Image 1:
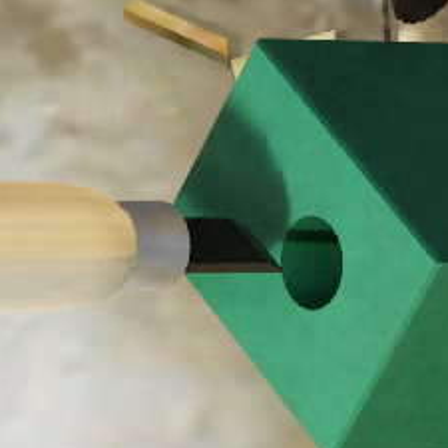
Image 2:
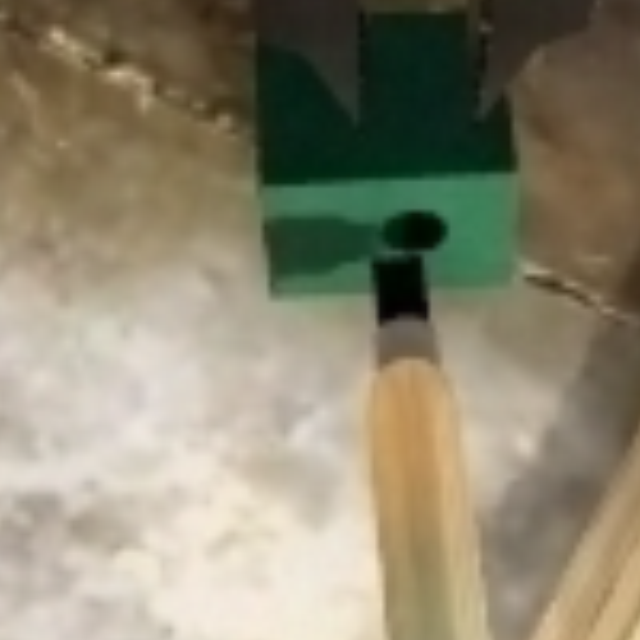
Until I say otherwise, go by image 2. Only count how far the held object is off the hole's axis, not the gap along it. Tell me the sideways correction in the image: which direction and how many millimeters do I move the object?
Right, 3 mm

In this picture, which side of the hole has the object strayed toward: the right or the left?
It has strayed toward the left.

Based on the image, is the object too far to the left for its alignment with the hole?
Yes

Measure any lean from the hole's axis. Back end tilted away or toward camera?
toward

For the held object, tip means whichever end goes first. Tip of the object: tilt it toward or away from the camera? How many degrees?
Toward, 1.5°

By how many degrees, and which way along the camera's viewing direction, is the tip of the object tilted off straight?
1.5° away from the camera
